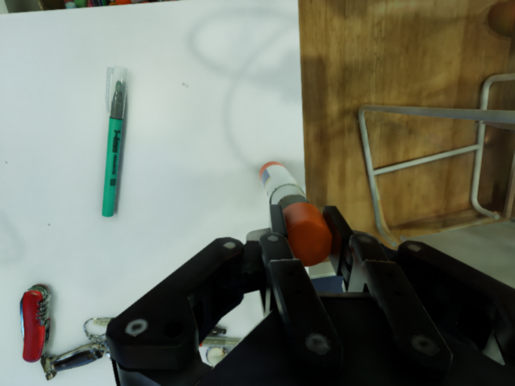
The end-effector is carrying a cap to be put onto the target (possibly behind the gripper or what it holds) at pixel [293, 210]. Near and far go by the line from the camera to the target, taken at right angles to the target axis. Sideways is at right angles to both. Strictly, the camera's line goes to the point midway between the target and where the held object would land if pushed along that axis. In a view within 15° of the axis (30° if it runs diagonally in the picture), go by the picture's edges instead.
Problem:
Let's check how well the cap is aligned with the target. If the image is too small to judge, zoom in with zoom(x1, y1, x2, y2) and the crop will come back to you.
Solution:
zoom(250, 170, 350, 270)
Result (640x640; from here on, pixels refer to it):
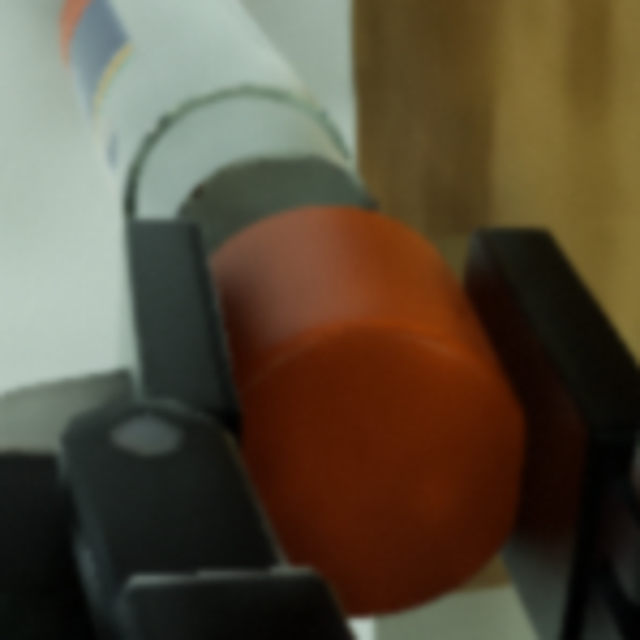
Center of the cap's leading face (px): [321, 342]
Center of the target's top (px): [275, 260]
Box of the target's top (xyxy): [161, 151, 389, 366]
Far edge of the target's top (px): [327, 351]
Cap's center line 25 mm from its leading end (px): [365, 477]
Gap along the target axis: 21.5 mm
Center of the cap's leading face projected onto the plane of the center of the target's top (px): [273, 258]
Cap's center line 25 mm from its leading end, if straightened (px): [393, 470]

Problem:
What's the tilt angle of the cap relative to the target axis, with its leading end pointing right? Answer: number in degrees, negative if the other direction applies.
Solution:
5.1

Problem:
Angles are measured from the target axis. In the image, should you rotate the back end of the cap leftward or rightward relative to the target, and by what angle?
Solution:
Rightward, 5.1°

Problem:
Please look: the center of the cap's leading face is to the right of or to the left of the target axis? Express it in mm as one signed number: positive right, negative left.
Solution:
-0.1
